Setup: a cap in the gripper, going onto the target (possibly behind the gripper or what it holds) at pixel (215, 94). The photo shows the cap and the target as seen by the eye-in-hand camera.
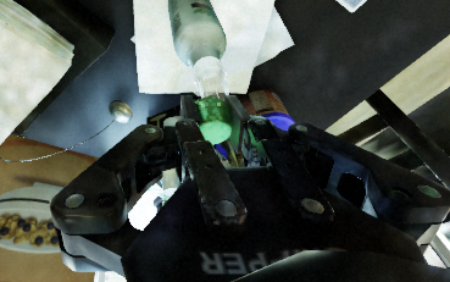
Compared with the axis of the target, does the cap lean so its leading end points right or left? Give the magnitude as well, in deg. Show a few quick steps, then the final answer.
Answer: Leading end at (207, 110)
10 mm back along its center line: (210, 121)
If it were straight, that would be at (210, 121)
The difference has a component of 0.1 px left
At about 1.57 px/mm, that's 0.1 / 1.57 = 0.1 mm
Its tail end leans asin(0.1 / 10) = 1° that way, so its leading end points right
Answer: right, 1°

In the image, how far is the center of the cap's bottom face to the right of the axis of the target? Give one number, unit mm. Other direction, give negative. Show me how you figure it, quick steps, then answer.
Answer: Leading end at (207, 110), target at (215, 94)
Gap along the axis ≈ 15.1 mm
Pushed straight on, it lands at (203, 94)
Its miss has a component of 11.3 px left
Scale that way ≈ 1.41 px/mm
Offset = 11.3 / 1.41 = 8.0 mm
Answer: -8.0

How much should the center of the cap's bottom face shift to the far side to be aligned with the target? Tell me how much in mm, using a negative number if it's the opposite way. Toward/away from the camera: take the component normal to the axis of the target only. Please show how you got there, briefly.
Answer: Leading end at (207, 110), target at (215, 94)
Gap along the axis ≈ 15.1 mm
Pushed straight on, it lands at (203, 94)
Its miss has a component of 2.8 px to the near side
Scale that way ≈ 1.0 px/mm
Offset = 2.8 / 1.0 = 2.8 mm
Answer: 2.8

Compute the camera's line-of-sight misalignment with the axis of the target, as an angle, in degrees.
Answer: 45°

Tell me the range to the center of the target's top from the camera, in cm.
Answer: 18.4 cm
